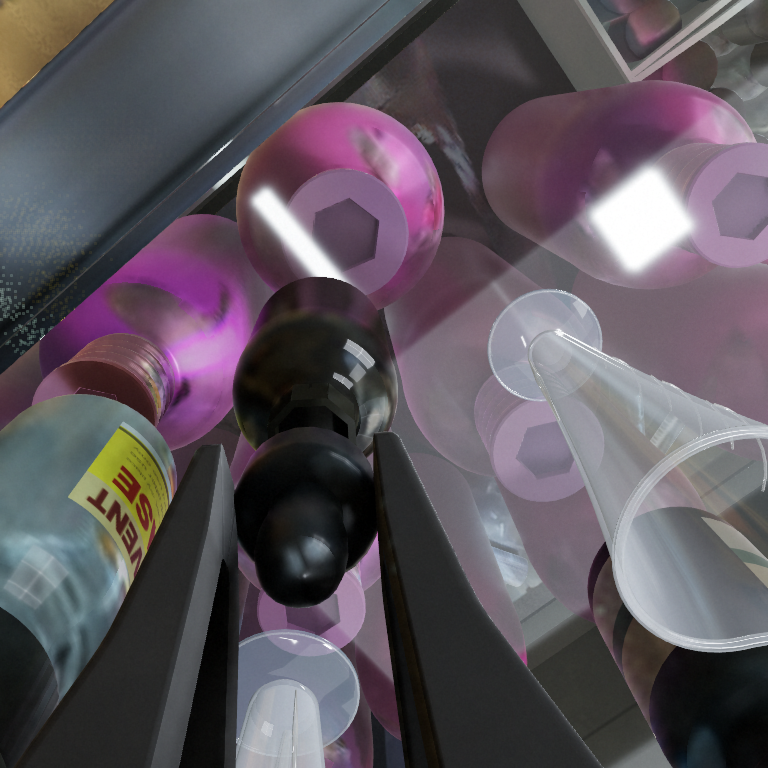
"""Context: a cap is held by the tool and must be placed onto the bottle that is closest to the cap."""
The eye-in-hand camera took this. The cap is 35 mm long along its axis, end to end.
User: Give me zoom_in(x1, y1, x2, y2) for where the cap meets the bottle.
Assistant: zoom_in(230, 290, 620, 680)
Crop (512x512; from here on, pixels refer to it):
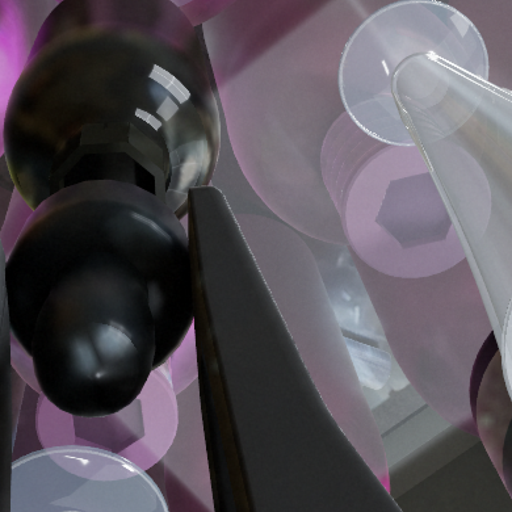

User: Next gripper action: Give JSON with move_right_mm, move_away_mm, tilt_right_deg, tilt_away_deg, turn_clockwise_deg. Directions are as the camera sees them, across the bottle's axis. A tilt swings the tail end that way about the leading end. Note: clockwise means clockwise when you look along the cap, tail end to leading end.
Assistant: {"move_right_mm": -0.1, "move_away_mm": -1.6, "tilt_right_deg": 1, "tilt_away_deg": 9, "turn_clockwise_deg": 0}
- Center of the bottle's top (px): [107, 197]
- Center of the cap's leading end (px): [103, 264]
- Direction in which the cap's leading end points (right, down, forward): [-0.06, -0.16, 0.99]
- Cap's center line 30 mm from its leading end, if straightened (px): [93, 401]
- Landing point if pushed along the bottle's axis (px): [107, 208]
